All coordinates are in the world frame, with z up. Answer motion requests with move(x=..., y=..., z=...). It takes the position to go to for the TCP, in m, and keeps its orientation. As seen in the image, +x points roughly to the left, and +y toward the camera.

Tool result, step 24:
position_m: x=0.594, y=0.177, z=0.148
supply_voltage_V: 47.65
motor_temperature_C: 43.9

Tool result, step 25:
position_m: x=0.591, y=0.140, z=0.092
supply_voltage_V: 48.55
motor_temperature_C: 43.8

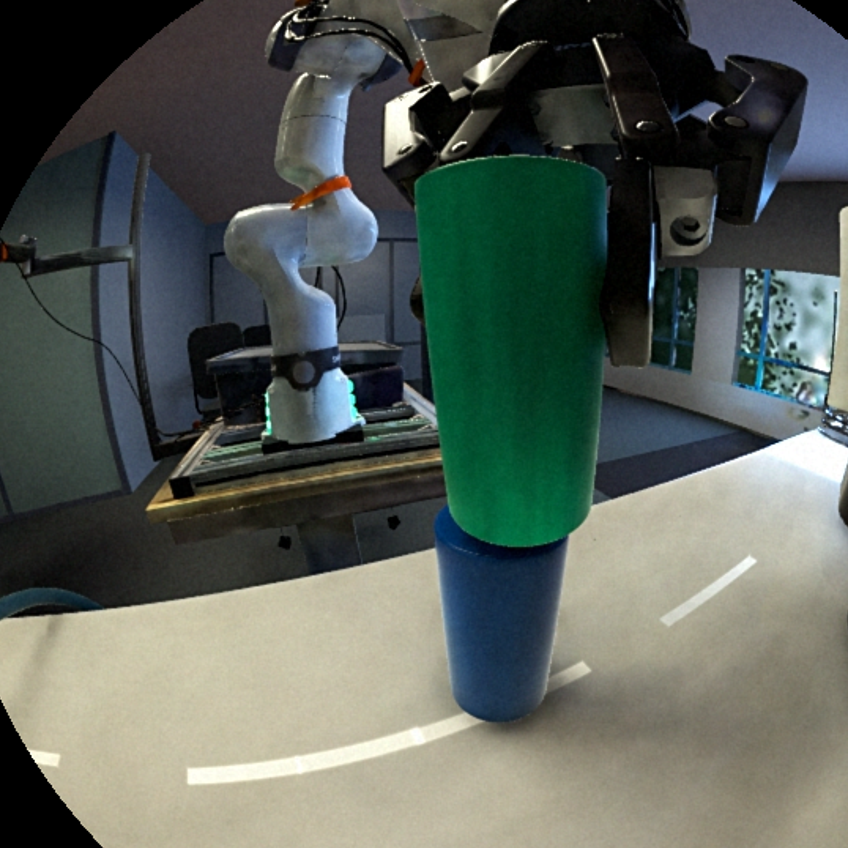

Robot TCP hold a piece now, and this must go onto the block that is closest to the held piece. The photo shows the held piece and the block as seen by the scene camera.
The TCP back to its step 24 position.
move(x=0.594, y=0.177, z=0.148)
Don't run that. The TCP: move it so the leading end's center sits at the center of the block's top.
move(x=0.595, y=0.139, z=0.087)
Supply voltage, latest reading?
48.55 V
